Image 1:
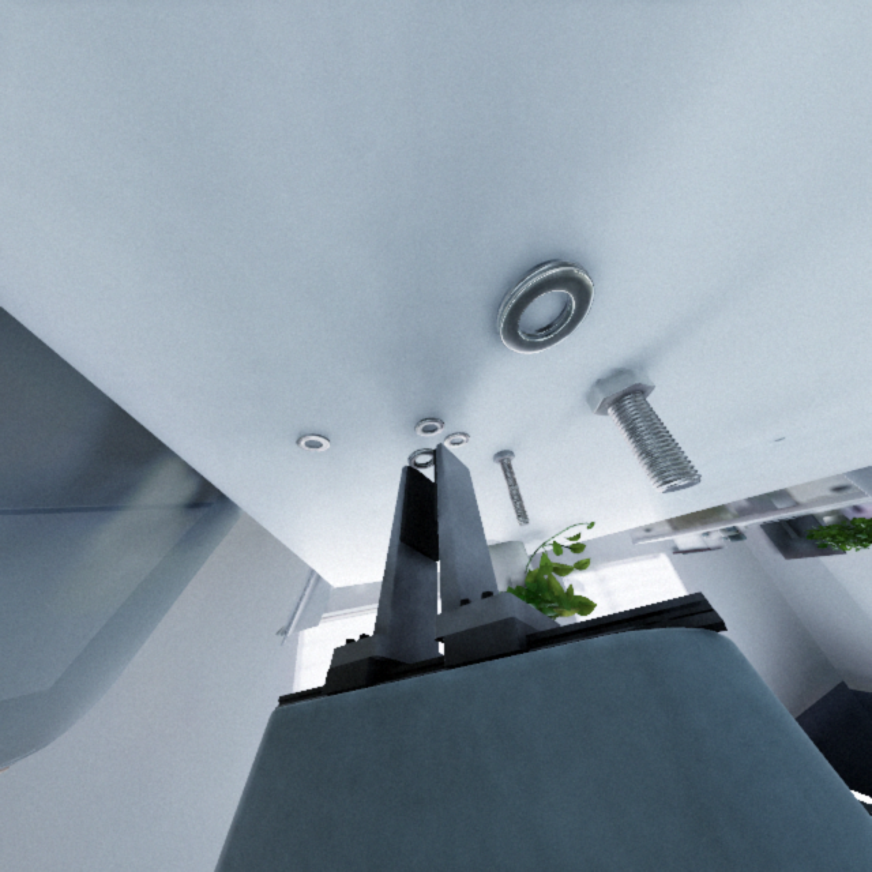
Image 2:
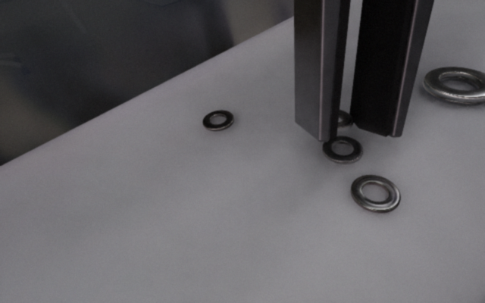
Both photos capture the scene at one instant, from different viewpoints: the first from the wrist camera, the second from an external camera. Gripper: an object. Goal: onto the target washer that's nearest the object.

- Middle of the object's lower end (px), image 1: [423, 458]
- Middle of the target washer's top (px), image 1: [429, 428]
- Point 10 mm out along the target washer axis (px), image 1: [431, 441]
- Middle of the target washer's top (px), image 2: [342, 147]
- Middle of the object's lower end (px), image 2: [330, 120]
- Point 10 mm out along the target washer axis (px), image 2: [345, 132]
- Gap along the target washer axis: 18.5 mm
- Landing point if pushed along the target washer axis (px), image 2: [326, 149]
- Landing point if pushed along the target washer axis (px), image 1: [420, 433]
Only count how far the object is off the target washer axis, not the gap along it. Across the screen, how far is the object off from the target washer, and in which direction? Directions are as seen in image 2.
7.3 mm to the left
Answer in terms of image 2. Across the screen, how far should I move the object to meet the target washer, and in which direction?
7.3 mm to the right
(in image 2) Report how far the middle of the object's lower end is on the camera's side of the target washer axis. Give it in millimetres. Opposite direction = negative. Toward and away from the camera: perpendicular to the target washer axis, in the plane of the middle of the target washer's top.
2.8
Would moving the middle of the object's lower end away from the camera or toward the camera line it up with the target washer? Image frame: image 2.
Away
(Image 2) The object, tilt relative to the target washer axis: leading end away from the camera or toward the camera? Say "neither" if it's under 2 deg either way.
Toward
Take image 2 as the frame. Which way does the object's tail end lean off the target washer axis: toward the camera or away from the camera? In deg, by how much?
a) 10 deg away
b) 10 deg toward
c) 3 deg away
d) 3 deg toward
a
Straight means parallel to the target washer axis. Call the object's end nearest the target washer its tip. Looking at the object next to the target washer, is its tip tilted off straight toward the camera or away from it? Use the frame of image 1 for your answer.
Its tip is tilted off away from the camera.
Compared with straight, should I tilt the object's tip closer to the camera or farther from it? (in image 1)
Closer to the camera.
